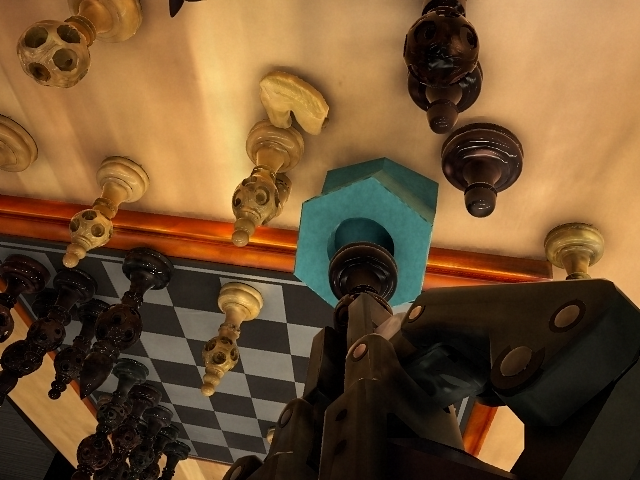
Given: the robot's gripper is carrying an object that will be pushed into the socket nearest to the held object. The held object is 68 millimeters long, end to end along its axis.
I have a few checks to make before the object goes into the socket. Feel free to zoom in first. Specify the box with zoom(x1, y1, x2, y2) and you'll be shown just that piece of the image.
zoom(270, 190, 440, 360)
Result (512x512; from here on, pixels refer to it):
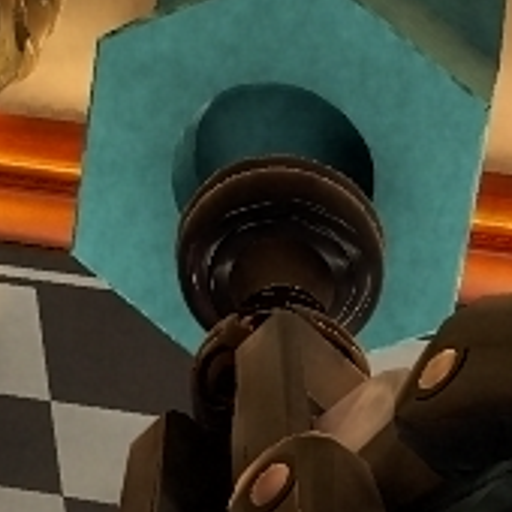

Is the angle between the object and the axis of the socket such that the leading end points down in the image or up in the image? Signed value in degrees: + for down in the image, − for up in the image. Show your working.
Leading end at (279, 249)
10 mm back along its center line: (280, 279)
If it were straight, that would be at (267, 268)
The difference has a component of 10.6 px down in the image
At about 7.42 px/mm, that's 10.6 / 7.42 = 1.4 mm
Its back end leans asin(1.4 / 10) = 8° that way, so its leading end points up in the image
Answer: -8

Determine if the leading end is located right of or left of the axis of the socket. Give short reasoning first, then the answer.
Leading end at (279, 249), socket at (271, 183)
Gap along the axis ≈ 15.3 mm
Pushed straight in, it lands at (296, 222)
Its miss has a component of 25.6 px right
Scale that way ≈ 6.89 px/mm
Offset = 25.6 / 6.89 = 3.7 mm
Answer: right

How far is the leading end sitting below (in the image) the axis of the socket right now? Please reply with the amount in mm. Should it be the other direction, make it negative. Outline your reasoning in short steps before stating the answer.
Leading end at (279, 249), socket at (271, 183)
Gap along the axis ≈ 15.3 mm
Pushed straight in, it lands at (296, 222)
Its miss has a component of 38.5 px down in the image
Scale that way ≈ 6.77 px/mm
Offset = 38.5 / 6.77 = 5.7 mm
Answer: 5.7

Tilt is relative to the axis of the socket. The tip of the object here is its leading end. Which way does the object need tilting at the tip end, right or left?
Right

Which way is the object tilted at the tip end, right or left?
Left
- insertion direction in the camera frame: [0.23, -0.19, 0.95]
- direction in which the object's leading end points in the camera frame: [0.07, -0.34, 0.94]
